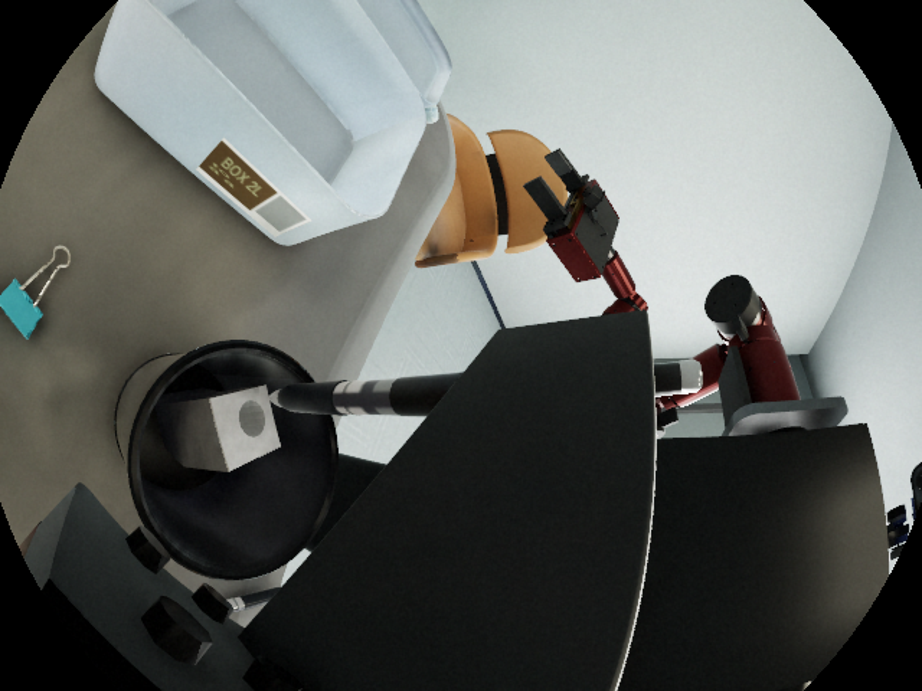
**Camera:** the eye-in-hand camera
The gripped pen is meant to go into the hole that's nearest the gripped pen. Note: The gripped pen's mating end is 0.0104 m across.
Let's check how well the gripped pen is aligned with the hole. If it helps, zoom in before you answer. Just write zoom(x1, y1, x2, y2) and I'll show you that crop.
zoom(220, 340, 380, 500)
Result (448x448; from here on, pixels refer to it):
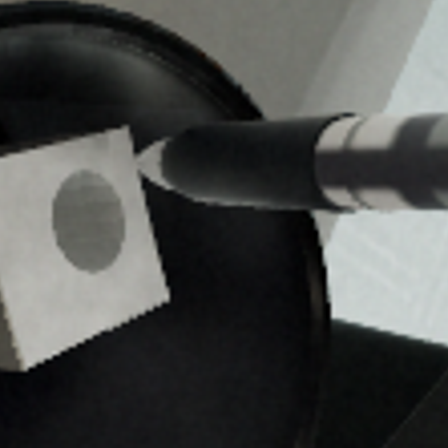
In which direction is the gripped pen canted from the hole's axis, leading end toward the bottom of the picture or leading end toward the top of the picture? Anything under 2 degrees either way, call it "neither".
Up
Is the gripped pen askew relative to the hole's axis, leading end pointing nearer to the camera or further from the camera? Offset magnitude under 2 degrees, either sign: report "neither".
Further
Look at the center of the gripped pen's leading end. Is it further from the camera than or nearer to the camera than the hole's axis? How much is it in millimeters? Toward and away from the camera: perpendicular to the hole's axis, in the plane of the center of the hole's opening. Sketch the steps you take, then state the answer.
Leading end at (142, 163), hole at (89, 221)
Gap along the axis ≈ 10.3 mm
Pushed straight in, it lands at (99, 168)
Its miss has a component of 15.9 px further from the camera
Scale that way ≈ 4.51 px/mm
Offset = 15.9 / 4.51 = 3.5 mm
So: Further, 3.5 mm
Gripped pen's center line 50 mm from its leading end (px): (338, 163)
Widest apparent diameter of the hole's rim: 103 px
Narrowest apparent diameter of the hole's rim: 72 px
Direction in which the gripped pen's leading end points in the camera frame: [-0.85, 0.12, 0.52]
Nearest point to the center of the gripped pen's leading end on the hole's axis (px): (133, 218)
